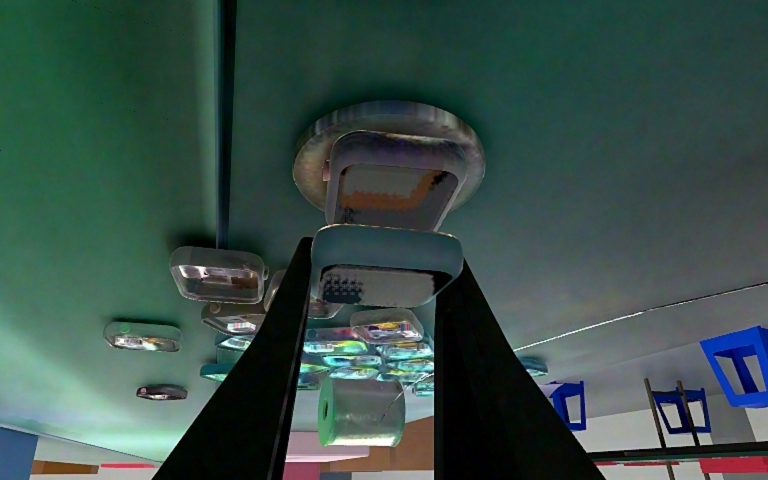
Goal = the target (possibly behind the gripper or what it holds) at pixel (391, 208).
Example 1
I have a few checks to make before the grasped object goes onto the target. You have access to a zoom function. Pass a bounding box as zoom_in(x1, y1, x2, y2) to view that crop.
zoom_in(270, 70, 540, 340)
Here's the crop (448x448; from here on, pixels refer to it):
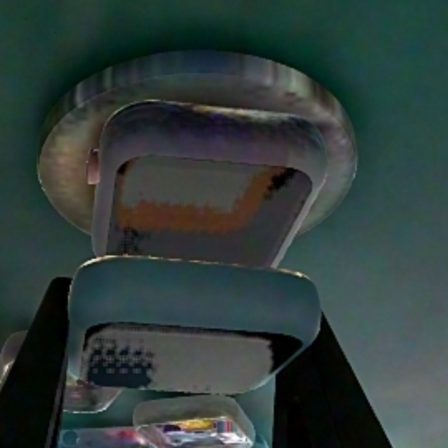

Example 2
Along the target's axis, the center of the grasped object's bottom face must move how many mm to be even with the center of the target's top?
15.3 mm

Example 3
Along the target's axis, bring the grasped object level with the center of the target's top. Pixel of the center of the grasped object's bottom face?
[182, 230]

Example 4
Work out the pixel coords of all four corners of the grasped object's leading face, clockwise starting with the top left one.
[74, 248], [334, 271], [257, 352], [67, 339]

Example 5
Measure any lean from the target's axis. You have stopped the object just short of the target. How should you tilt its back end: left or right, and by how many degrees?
Right, 2°

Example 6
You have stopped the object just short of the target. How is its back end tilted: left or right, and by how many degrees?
Left, 2°

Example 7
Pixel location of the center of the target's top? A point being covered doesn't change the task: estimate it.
[200, 229]

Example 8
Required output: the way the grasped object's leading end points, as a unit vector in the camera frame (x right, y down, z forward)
[0.02, -0.93, 0.36]

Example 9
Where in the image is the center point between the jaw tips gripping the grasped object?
[182, 306]

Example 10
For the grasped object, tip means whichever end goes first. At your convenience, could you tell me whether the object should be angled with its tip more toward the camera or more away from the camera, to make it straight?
Away

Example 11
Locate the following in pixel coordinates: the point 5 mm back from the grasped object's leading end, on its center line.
[181, 339]

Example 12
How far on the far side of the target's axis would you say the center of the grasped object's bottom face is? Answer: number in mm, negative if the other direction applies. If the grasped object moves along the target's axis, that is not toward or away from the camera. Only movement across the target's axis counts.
+0.2

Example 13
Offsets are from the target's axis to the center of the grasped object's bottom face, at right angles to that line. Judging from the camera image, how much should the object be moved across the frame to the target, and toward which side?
3.3 mm toward the right

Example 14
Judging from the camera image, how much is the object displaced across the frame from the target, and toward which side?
3.3 mm toward the left

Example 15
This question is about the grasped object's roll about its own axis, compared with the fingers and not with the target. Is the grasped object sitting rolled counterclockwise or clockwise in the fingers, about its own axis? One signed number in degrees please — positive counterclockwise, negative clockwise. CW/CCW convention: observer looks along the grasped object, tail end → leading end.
-1
